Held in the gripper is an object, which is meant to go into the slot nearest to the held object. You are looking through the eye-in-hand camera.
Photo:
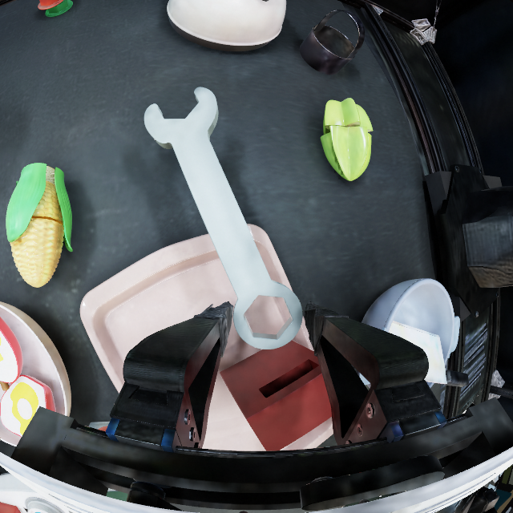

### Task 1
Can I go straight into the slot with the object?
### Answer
Not yet. Tilt the object's tail end 3 degrees to the near side, pivoting on its leading end. Roll it 17 degrees counterclockwise, as seen from its tail end. Shift the object 3.8 mm left. Then guide it straight in.

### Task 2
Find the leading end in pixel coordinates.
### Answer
(280, 343)

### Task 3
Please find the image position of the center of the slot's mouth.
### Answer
(288, 377)

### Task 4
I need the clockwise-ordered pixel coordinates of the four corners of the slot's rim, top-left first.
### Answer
(258, 389), (308, 359), (319, 365), (265, 398)

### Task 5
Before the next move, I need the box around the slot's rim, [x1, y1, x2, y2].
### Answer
[258, 359, 319, 398]

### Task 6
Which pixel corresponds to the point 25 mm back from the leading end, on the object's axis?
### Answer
(263, 305)

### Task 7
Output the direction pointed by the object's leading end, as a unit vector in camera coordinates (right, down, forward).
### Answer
[0.41, 0.91, 0.03]

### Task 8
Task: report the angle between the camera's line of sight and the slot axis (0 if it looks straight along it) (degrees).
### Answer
58

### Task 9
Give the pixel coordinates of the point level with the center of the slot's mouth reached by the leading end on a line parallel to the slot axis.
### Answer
(294, 375)

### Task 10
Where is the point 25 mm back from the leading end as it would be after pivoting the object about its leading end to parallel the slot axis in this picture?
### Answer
(264, 305)
